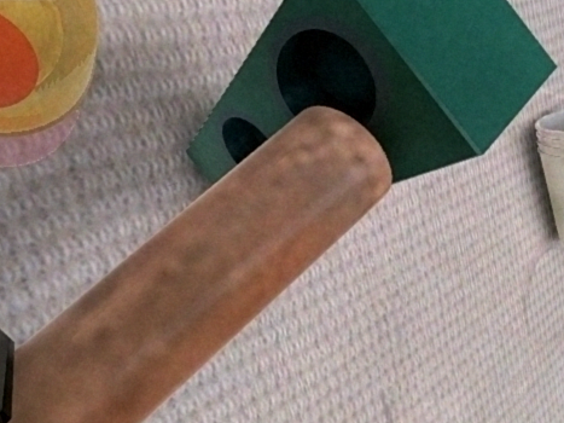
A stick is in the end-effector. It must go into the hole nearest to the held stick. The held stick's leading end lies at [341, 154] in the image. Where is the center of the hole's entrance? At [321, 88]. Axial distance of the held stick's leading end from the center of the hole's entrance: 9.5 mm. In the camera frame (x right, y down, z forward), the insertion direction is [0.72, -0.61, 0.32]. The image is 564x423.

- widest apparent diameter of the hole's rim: 117 px
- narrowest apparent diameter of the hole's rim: 90 px
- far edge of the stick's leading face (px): [317, 169]
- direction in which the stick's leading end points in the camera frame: [0.75, -0.64, 0.16]
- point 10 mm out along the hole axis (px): [294, 110]
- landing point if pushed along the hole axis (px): [365, 131]
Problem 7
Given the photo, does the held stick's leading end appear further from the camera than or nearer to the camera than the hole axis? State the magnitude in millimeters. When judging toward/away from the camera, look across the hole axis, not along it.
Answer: nearer, 1 mm
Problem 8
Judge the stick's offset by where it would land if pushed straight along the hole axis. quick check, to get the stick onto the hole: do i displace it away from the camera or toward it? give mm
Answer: away from the camera, 1 mm
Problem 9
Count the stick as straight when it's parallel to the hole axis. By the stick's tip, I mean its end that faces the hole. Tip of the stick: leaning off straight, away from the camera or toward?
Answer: Toward
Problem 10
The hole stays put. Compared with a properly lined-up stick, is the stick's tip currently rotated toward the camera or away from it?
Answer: The tip is rotated 9.3° toward the camera.
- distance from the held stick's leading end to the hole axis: 15 mm
